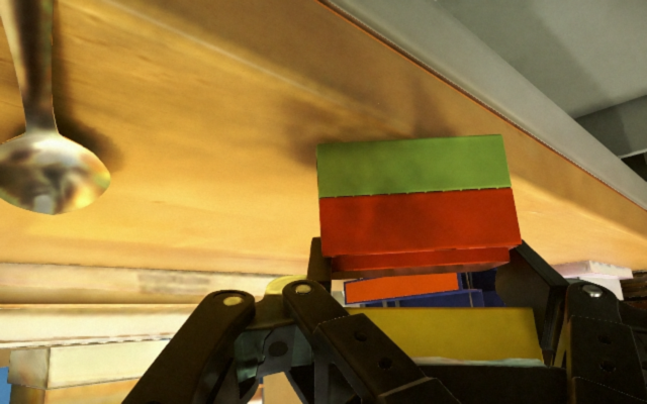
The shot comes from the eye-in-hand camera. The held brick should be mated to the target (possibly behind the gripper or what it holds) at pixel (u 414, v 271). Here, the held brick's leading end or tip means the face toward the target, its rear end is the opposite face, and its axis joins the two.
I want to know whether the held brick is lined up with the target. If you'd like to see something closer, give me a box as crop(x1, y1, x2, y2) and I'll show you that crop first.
crop(240, 84, 560, 404)
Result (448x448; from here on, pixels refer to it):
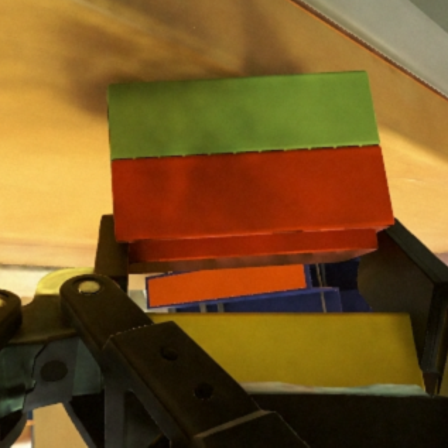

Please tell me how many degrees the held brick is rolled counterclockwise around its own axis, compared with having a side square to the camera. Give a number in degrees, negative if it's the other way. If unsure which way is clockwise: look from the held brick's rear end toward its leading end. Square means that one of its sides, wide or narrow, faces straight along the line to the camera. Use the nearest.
-12

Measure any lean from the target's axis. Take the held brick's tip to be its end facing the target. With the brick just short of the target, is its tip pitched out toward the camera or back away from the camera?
Back away from the camera

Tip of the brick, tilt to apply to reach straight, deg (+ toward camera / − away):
8°

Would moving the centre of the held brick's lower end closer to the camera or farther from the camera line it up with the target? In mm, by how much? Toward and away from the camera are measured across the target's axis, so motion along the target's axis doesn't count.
Can't tell exactly from this view: somewhere between 4.0 mm closer and 10.0 mm farther. I'd look again from closer, or from another side.

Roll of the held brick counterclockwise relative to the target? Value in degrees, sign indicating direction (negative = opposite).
0

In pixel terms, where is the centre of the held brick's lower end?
(251, 323)

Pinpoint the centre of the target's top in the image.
(245, 262)

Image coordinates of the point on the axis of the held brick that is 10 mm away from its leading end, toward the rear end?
(255, 366)

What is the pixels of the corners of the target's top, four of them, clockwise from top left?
(127, 262), (385, 247), (343, 262), (125, 275)

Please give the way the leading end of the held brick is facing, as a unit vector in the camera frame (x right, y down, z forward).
[0.00, -0.92, 0.39]

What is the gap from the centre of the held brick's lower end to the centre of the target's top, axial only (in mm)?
14.7 mm

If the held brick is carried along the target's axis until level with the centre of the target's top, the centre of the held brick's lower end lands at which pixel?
(244, 262)

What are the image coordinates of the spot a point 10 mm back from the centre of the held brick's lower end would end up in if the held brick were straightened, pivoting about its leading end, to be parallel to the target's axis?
(256, 366)

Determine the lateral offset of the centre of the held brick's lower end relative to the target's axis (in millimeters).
0.2 mm
